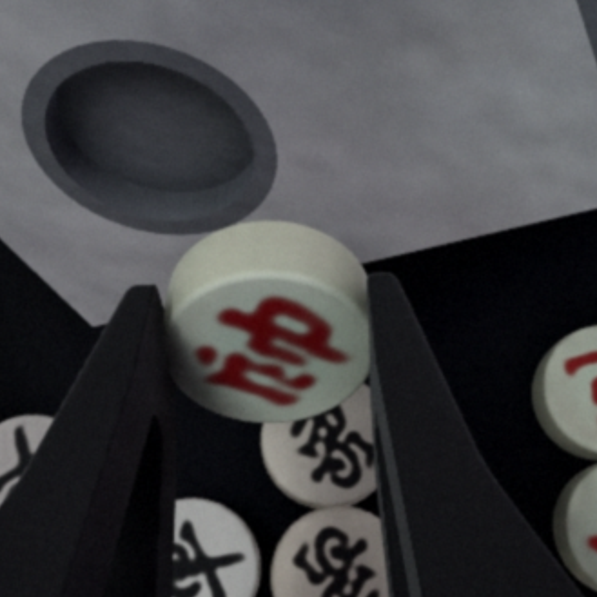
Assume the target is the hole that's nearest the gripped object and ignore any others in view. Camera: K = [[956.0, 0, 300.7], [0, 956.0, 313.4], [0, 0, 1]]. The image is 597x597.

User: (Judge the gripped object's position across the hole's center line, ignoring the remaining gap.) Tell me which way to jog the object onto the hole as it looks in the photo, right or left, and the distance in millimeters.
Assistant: Left, 21.0 millimeters
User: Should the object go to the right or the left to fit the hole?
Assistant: It should go to the left.
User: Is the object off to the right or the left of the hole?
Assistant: It's off to the right.
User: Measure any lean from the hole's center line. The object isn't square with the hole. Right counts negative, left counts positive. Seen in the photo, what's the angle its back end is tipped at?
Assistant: -5°
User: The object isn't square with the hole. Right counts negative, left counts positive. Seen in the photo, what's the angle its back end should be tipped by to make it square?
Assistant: 5°
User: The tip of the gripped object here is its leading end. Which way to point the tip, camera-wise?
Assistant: Toward the camera.
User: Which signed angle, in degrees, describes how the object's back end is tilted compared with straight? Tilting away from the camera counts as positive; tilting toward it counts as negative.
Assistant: -11°
